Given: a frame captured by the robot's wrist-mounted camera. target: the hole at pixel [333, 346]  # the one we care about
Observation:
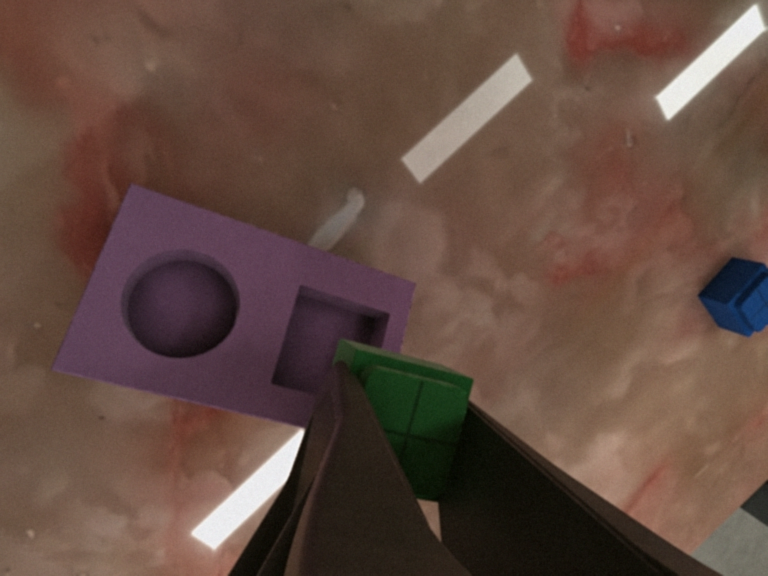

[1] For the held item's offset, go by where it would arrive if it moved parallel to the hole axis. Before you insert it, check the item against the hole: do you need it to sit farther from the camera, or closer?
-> Closer
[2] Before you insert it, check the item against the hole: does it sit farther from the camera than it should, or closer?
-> Farther
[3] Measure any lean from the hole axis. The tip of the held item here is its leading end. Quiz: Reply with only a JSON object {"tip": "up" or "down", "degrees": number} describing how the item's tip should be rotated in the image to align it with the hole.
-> {"tip": "down", "degrees": 12}
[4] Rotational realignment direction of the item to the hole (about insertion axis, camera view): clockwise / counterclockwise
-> clockwise
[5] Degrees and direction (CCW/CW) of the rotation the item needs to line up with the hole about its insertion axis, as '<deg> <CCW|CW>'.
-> 2 CW
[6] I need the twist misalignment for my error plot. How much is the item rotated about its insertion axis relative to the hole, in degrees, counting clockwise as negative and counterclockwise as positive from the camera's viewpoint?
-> 2°
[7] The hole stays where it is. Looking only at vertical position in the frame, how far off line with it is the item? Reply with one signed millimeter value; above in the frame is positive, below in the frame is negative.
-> -18.3 mm
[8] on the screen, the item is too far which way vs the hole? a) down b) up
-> a
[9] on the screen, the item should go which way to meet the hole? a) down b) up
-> b
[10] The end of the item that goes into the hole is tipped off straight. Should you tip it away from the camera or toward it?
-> toward
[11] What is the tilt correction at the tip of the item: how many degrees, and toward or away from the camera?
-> 4° toward the camera
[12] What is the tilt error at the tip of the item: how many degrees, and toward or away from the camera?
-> 4° away from the camera
